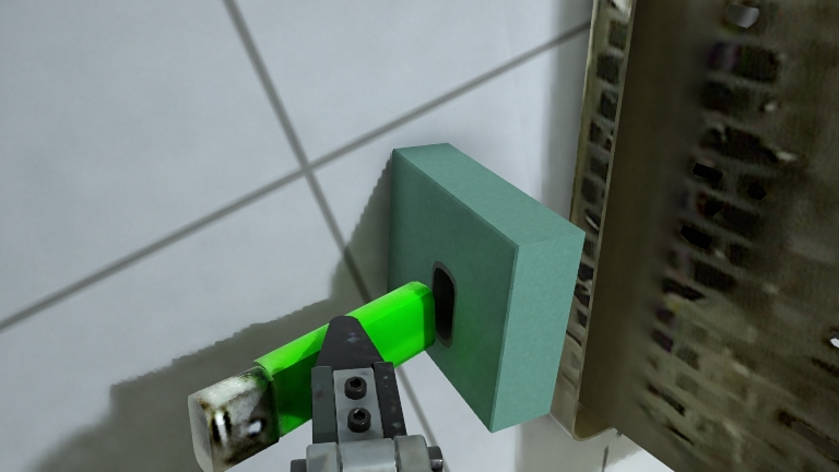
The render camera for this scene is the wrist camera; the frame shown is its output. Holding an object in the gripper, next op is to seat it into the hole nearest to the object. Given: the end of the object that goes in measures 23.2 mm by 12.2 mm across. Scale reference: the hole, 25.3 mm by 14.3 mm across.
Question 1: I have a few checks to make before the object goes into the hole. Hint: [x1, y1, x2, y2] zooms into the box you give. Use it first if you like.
[130, 110, 490, 470]
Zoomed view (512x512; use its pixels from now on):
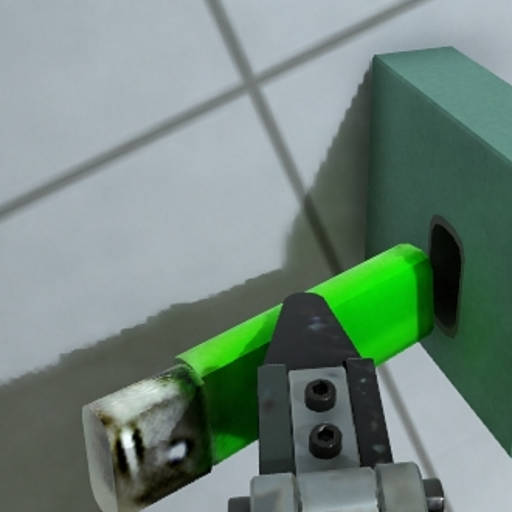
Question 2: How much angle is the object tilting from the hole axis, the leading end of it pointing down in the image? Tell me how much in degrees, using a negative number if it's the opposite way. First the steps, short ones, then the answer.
Leading end at [415, 289]
50 mm back along its center line: [238, 382]
If it were straight, that would be at [208, 339]
The difference has a component of 46.8 px down in the image
At about 4.85 px/mm, that's 46.8 / 4.85 = 9.6 mm
Its back end leans asin(9.6 / 50) = 11° that way, so its leading end points up in the image
So: -11
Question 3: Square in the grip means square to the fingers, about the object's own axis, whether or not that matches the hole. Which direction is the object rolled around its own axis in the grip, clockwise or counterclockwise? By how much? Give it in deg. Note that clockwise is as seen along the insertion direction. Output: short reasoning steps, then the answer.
Across its leading end, its midline runs from [413, 246] to [417, 330]
Square in the fingers, that would run from [418, 249] to [412, 327]
So it's rolled about 8° counterclockwise
So: counterclockwise, 8°
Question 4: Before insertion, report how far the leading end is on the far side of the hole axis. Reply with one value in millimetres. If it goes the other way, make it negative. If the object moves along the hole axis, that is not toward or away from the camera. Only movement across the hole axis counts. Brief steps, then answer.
Leading end at [415, 289], hole at [443, 276]
Gap along the axis ≈ 5.6 mm
Pushed straight in, it lands at [436, 284]
Its miss has a component of 9.2 px away from the camera
Scale that way ≈ 1.81 px/mm
Offset = 9.2 / 1.81 = 5.1 mm
So: 5.1
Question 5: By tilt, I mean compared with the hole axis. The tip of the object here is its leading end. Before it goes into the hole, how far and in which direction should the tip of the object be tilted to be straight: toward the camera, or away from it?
13° toward the camera
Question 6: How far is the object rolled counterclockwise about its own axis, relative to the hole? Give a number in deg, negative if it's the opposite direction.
6
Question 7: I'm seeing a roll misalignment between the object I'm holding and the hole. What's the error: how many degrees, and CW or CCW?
6° CCW
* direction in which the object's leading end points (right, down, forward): [0.72, -0.30, 0.62]
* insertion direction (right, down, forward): [0.89, -0.16, 0.43]
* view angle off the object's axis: 54°
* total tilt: 17°
